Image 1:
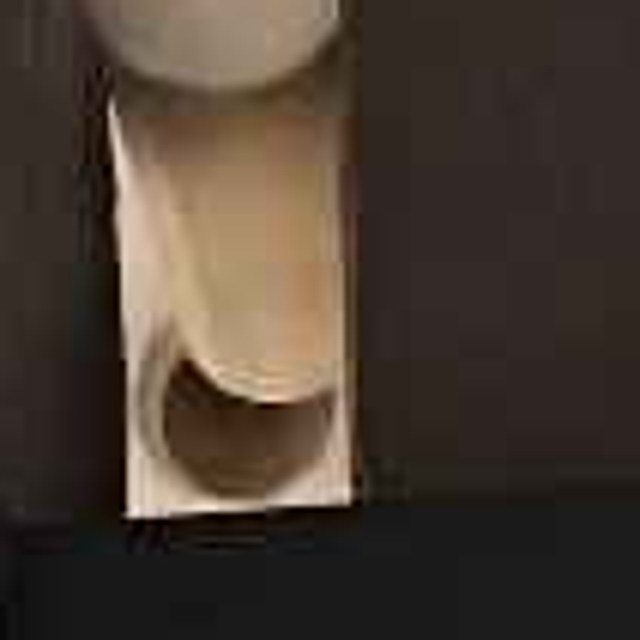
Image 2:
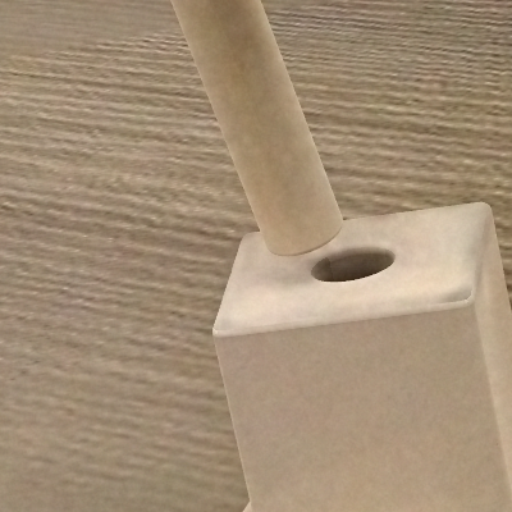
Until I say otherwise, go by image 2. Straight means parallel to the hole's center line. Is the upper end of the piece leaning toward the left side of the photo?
Yes
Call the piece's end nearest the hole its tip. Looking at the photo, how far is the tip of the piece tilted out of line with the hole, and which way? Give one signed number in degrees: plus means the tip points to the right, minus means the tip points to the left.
7.5°
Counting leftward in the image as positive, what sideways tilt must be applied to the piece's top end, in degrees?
-7.5°
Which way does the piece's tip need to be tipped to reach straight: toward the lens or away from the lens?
Toward the lens, by 6.2°.
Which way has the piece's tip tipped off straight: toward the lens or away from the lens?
Away from the lens, by 6.2°.
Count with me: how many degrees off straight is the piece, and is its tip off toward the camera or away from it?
6.2 degrees, away from the camera.
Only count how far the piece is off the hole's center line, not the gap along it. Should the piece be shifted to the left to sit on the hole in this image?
No
